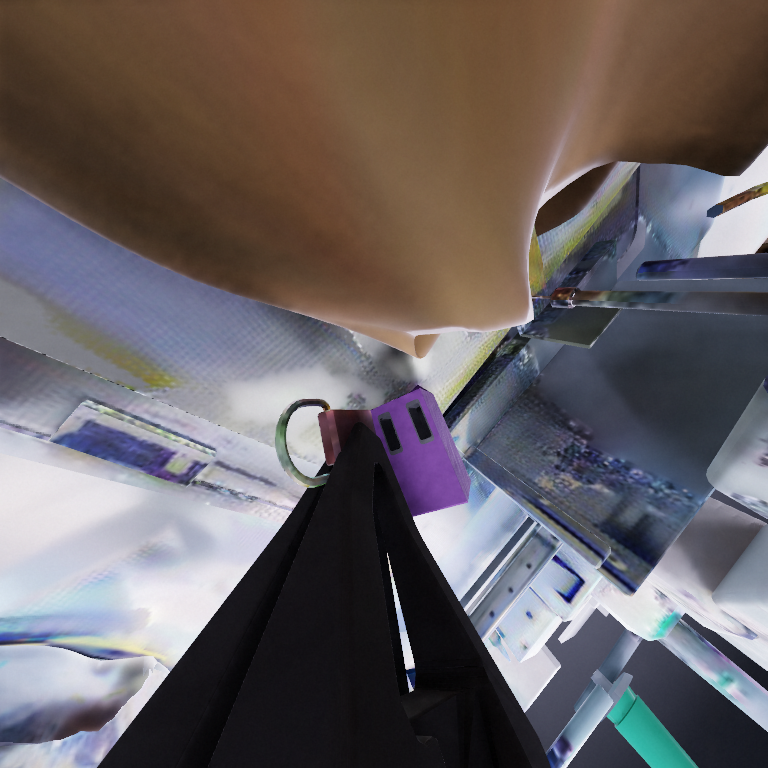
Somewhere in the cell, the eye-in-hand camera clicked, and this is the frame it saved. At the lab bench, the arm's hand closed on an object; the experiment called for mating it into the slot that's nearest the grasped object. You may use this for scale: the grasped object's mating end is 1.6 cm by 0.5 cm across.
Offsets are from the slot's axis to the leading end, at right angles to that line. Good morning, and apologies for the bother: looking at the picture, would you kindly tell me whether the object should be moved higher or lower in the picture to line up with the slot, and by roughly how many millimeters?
Lower, by 3.0 mm

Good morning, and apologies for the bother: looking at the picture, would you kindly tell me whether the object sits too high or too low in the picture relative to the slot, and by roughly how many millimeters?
Too high, by 3.0 mm

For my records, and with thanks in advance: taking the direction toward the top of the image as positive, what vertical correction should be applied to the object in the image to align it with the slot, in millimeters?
-3.0 mm

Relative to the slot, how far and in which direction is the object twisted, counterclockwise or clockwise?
It's twisted 7° clockwise.

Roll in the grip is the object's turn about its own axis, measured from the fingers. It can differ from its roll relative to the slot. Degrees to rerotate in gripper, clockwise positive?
-7°

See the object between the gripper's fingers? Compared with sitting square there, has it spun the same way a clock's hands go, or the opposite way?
It has spun the same way as a clock's hands, by 7°.

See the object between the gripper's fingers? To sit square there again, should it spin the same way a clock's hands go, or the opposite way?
It should spin the opposite way to a clock's hands, by 7°.
